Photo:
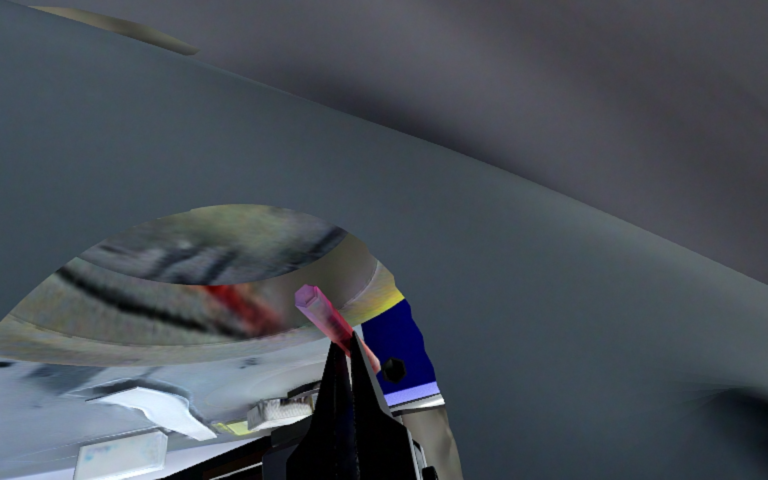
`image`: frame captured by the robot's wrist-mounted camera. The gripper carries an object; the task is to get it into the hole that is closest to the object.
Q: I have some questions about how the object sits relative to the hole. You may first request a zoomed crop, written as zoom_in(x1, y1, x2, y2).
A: zoom_in(330, 320, 430, 420)
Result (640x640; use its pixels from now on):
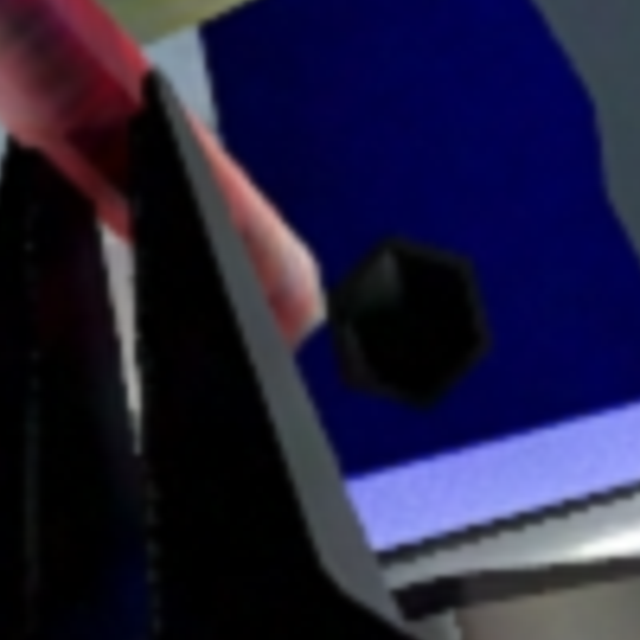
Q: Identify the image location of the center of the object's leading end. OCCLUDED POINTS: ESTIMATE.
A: (276, 306)
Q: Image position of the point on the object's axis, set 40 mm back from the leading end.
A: (44, 56)
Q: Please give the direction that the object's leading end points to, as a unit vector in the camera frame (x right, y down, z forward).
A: [0.25, 0.58, 0.77]
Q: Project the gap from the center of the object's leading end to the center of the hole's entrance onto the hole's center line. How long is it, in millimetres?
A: Unclear from nearly end-on: about 0 to 16 mm. A side view would help.
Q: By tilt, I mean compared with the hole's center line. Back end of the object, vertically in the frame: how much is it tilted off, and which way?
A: 6°, up
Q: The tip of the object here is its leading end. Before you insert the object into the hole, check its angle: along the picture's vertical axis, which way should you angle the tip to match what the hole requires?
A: Up
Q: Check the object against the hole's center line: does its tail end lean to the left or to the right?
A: Left
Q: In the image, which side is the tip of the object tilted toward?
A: Right
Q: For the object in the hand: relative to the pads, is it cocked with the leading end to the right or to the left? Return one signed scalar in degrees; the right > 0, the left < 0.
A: 0
